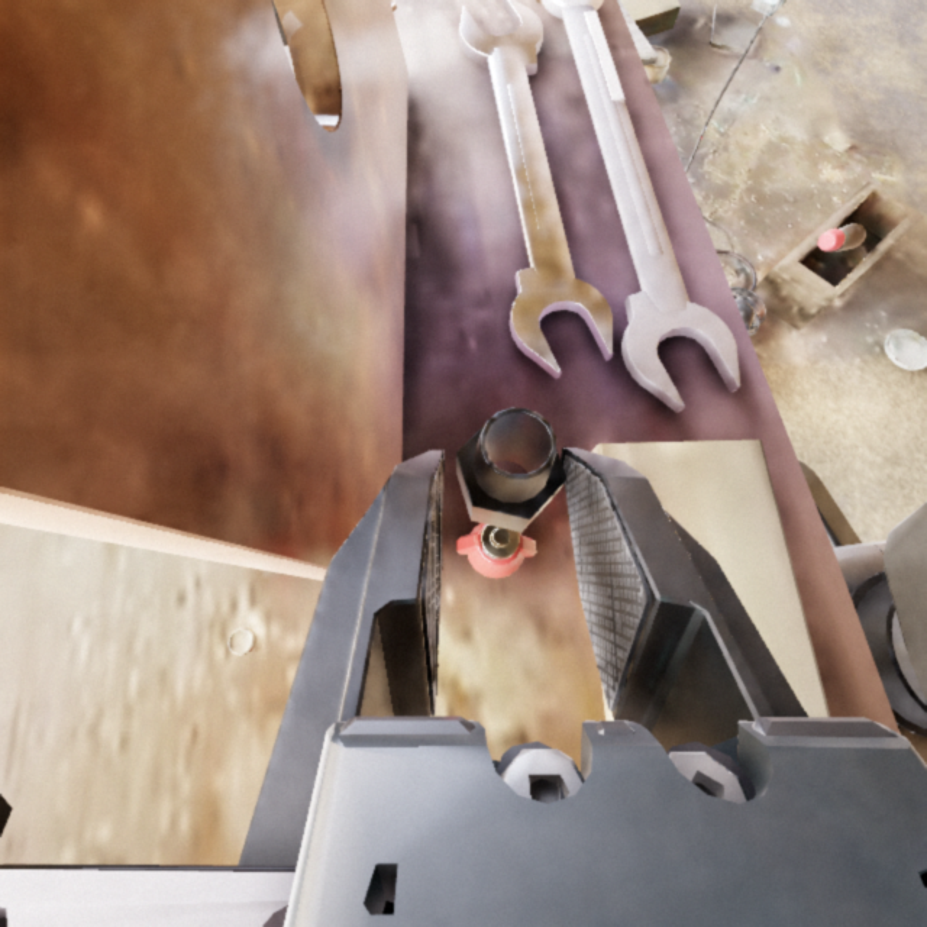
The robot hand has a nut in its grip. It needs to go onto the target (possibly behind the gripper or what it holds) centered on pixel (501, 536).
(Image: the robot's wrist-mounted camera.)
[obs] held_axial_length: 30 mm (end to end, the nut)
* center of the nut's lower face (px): x=505, y=485
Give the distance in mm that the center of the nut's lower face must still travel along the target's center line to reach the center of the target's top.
Hard to tell from nearly end-on: about 12 to 26 mm. A side view would settle it.
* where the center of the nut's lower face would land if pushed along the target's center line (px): x=500, y=499
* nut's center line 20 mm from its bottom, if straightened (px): x=513, y=459
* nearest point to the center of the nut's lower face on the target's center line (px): x=506, y=526
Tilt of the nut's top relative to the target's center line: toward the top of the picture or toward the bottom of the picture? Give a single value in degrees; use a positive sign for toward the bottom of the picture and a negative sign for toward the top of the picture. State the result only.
0
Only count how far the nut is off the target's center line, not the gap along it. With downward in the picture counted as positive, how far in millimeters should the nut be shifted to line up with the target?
+10.4 mm
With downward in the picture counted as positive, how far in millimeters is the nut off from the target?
-10.4 mm
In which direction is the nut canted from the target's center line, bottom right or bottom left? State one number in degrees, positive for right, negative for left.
0
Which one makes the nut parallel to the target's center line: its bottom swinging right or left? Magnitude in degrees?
0°
